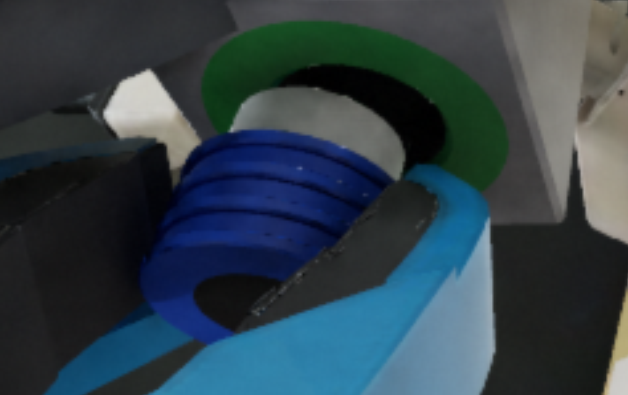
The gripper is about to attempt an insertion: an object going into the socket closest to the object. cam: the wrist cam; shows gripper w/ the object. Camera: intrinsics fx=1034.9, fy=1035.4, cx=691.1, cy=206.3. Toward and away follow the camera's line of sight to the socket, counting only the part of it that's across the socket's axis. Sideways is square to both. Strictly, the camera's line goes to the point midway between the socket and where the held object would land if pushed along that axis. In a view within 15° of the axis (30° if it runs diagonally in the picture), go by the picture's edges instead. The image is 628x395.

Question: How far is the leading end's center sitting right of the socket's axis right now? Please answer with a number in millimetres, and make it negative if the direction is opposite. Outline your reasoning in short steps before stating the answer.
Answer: Leading end at [322, 138], socket at [358, 127]
Gap along the axis ≈ 1.3 mm
Pushed straight in, it lands at [324, 133]
Its miss has a component of 31.0 px left
Scale that way ≈ 5.39 px/mm
Offset = 31.0 / 5.39 = 5.8 mm
Answer: -5.8
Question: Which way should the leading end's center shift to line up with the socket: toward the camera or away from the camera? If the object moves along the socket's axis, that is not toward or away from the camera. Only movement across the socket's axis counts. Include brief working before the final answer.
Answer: Leading end at [322, 138], socket at [358, 127]
Gap along the axis ≈ 1.3 mm
Pushed straight in, it lands at [324, 133]
Its miss has a component of 15.3 px away from the camera
Scale that way ≈ 3.03 px/mm
Offset = 15.3 / 3.03 = 5.0 mm
Answer: toward
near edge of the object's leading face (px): [335, 89]
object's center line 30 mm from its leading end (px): [280, 267]
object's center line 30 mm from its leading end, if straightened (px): [285, 268]
